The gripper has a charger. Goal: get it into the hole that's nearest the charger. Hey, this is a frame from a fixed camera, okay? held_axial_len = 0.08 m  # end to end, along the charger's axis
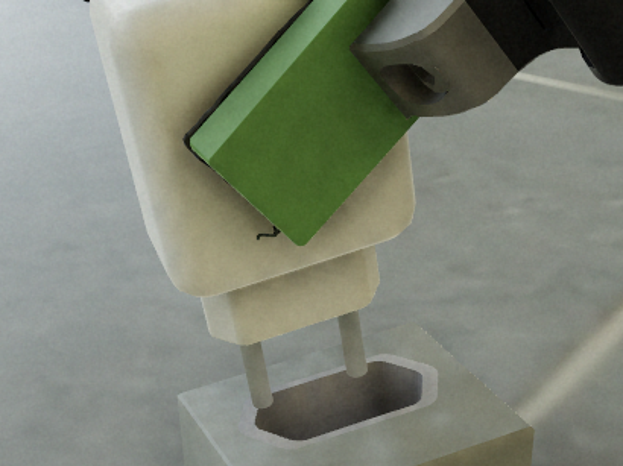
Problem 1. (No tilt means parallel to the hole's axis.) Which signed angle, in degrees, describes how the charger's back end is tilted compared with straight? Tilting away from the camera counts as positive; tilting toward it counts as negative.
-2.5°
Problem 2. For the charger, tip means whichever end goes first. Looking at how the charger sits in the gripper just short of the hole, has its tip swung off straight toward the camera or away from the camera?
Its tip has swung 2.5° away from the camera.
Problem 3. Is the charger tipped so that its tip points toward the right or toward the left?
Its tip points toward the right.
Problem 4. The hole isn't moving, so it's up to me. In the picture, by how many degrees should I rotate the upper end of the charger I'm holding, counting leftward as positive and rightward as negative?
-7.0°
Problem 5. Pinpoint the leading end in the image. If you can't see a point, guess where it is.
x=310, y=386
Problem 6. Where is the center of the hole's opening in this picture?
x=340, y=399
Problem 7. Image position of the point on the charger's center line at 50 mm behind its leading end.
x=263, y=142
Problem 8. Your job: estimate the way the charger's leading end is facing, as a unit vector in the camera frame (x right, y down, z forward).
[0.21, 0.79, 0.58]
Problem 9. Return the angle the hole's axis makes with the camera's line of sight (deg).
53.7 degrees
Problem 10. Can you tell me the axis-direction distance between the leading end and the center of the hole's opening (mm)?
2.8 mm
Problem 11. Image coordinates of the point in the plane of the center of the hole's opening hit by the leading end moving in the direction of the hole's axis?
x=310, y=399
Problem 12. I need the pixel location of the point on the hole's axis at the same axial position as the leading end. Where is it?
x=339, y=386
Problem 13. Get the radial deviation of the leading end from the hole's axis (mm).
5.4 mm
